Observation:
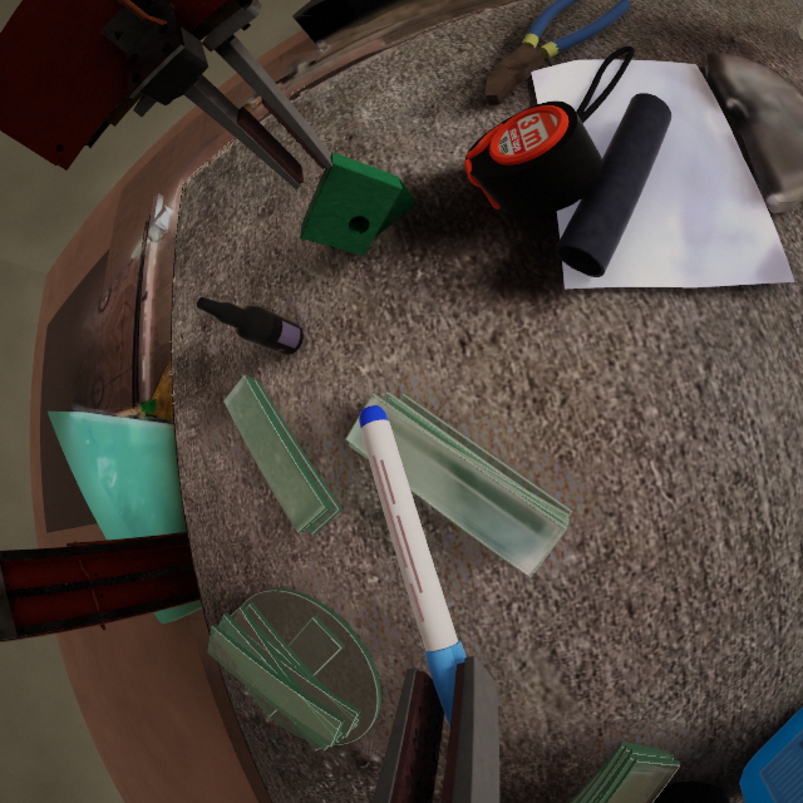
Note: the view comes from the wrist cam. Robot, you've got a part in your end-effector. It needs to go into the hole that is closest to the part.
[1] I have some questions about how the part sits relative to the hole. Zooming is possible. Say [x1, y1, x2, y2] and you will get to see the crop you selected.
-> [220, 130, 670, 580]
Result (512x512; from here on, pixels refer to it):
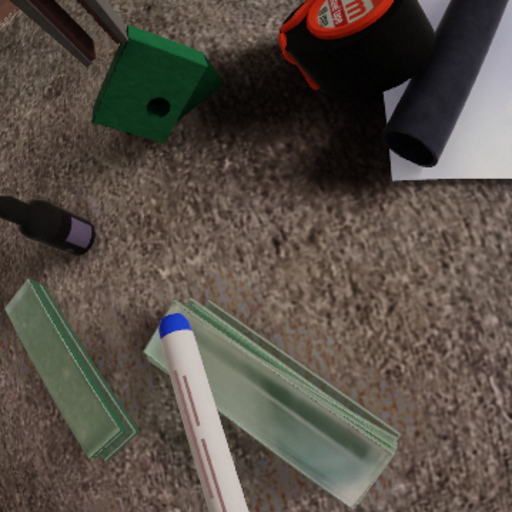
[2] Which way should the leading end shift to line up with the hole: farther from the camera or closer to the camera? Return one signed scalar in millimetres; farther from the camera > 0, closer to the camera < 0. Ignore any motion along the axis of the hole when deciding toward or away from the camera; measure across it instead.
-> +3.6
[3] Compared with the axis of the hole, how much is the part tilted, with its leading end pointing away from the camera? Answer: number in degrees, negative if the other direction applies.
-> -9
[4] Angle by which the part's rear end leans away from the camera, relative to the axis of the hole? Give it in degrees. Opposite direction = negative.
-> +9
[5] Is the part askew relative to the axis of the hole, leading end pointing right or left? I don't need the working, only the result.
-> left
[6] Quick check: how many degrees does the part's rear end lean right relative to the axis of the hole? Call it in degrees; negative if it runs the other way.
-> +8
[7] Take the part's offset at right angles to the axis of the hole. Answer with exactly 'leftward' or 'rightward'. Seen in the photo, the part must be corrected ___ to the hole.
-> rightward
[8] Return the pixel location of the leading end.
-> (170, 315)
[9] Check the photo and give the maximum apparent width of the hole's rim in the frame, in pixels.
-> 24
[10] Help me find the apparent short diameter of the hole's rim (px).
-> 20
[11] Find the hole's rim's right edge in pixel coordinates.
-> (170, 106)
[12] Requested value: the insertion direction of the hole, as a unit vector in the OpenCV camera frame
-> [-0.15, -0.82, 0.56]
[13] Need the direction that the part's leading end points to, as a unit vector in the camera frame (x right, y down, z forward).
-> [-0.28, -0.86, 0.42]
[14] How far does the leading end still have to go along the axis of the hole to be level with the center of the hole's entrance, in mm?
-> 141.9 mm
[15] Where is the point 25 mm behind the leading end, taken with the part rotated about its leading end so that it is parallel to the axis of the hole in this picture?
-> (179, 380)
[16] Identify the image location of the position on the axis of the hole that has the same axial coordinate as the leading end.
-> (189, 318)
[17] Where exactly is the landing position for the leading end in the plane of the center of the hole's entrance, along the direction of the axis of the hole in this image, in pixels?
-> (146, 104)
